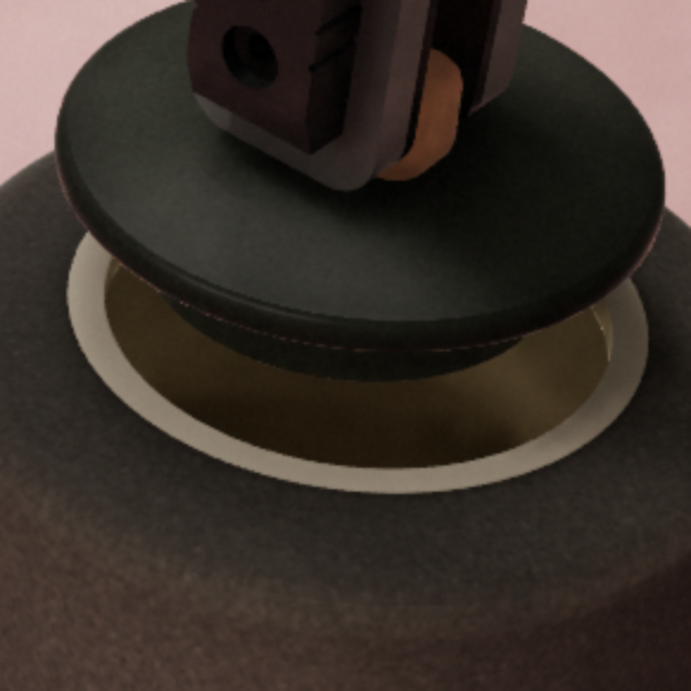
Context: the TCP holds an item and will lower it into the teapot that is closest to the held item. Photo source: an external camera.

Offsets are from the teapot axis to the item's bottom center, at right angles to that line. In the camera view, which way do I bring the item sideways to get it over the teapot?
To the right

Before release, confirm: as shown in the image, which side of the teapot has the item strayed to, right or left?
Left

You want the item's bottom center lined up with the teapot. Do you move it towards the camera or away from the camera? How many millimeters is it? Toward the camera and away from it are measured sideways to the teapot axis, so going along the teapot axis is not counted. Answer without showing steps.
3.7 mm towards
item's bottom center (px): (349, 255)
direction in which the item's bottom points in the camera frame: [-0.10, 0.80, 0.59]
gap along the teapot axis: 3.6 mm
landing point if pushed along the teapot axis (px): (345, 284)
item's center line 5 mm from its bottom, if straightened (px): (354, 214)
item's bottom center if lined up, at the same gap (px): (362, 278)
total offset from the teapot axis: 4.0 mm
